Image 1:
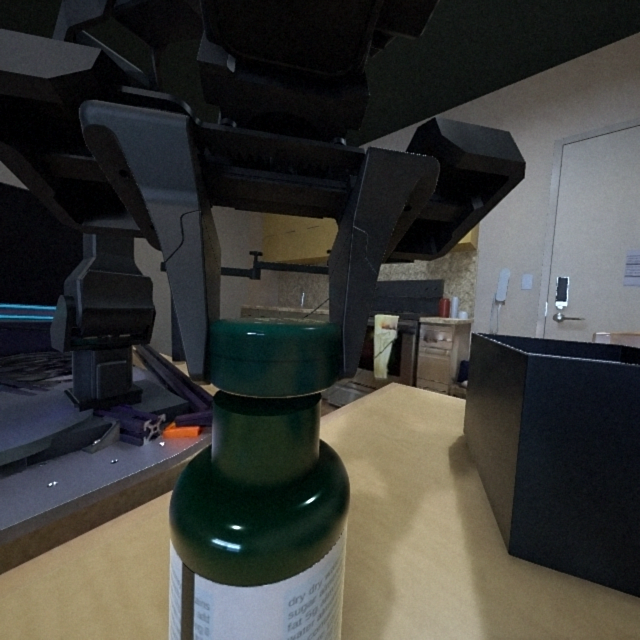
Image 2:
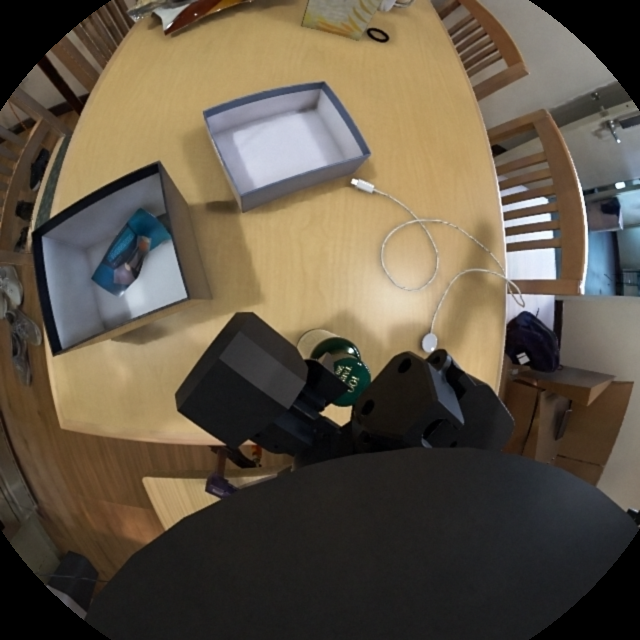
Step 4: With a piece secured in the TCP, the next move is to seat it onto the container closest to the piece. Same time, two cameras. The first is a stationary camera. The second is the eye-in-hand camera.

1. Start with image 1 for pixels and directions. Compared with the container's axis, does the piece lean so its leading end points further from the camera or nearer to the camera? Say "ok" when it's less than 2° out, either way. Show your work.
If it were straight, the piece would be seen about 74° from end-on
It's seen about 75° from end-on
Its tail end leans 75 - 74 = 1° further from the camera, so its leading end points nearer to the camera
=> ok

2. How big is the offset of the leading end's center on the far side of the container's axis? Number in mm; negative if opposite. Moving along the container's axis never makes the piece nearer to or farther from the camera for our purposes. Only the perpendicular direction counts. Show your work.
Image 1: leading end at [276, 376], container at [269, 393]
Image 2: leading end at [340, 376], container at [345, 371]
Let g be the gap along the axis, d the offset away from image 1's camera, and s the offset to the right in image 1
s ≈ 1.9 mm
In image 1 it looks 5.1 mm out along the axis: 0.94 g + 0.34 d = 5.1
In image 2 it looks 6.0 mm across the axis (down is positive): 1.0 d - 0.05 s = 6.0
Solving: g = 3.2 mm, d = 6.1 mm
=> 6.1

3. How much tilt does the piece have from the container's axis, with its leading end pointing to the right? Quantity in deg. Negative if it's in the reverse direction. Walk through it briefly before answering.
Leading end at [276, 376]
10 mm back along its center line: [277, 345]
If it were straight, that would be at [277, 346]
The difference has a component of 0.3 px to the left
At about 3.18 px/mm, that's 0.3 / 3.18 = 0.1 mm
Its tail end leans asin(0.1 / 10) = 1° that way, so its leading end points to the right
=> 1
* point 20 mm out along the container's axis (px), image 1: [272, 326]
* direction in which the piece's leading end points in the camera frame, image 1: [-0.04, 1.00, 0.05]
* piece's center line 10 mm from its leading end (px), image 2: [344, 380]
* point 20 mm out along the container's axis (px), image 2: [354, 378]
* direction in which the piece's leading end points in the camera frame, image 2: [-0.25, -0.09, 0.97]
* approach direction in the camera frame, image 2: [-0.25, -0.07, 0.97]
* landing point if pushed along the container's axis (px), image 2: [339, 375]
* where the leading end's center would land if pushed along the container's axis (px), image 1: [276, 386]

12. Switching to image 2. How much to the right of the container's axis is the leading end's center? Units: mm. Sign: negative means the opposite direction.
-5.5

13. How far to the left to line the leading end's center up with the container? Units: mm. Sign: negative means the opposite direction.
-5.5
